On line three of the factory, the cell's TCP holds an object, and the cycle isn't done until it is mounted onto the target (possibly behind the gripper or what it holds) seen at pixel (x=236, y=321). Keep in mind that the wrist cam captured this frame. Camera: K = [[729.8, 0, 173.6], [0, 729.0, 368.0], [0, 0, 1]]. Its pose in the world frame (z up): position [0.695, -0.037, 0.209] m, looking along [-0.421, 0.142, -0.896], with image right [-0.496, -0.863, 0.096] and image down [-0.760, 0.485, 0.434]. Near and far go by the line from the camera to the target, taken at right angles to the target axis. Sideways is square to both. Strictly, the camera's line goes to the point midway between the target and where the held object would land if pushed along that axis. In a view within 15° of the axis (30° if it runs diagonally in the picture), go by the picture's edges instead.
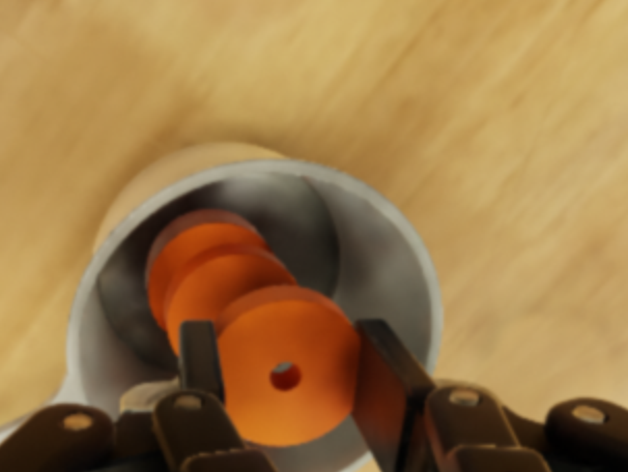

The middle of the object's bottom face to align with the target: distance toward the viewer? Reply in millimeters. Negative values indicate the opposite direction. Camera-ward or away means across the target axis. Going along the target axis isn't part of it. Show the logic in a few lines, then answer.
Leading end at (278, 358), target at (236, 321)
Gap along the axis ≈ 22.0 mm
Pushed straight on, it lands at (259, 322)
Its miss has a component of 11.7 px away from the viewer
Scale that way ≈ 3.47 px/mm
Offset = 11.7 / 3.47 = 3.4 mm
Answer: 3.4
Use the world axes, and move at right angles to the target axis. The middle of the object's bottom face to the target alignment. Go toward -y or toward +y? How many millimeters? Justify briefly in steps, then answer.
Move to the right ≈ -5.2 mm, along [-0.06, -1.00, 0.00]
Move away from the viewer ≈ -3.4 mm, along [-1.00, 0.06, 0.00]
y: -5.2 × -1.0 + -3.4 × 0.06 = 5.0 mm
Answer: +y, 5.0 mm
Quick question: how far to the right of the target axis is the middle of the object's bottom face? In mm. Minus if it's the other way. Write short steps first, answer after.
Leading end at (278, 358), target at (236, 321)
Gap along the axis ≈ 22.0 mm
Pushed straight on, it lands at (259, 322)
Its miss has a component of 20.0 px to the right
Scale that way ≈ 3.85 px/mm
Offset = 20.0 / 3.85 = 5.2 mm
Answer: 5.2
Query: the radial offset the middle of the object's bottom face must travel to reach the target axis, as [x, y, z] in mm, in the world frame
[3.7, 5.0, 0.0]
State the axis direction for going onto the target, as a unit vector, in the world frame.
[0.00, 0.00, -1.00]
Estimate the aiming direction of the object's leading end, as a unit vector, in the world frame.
[-0.04, -0.06, -1.00]
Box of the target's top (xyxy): [167, 254, 305, 382]
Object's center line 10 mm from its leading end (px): (285, 376)
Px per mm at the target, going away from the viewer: 3.5
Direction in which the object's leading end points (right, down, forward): [-0.03, -0.43, 0.90]
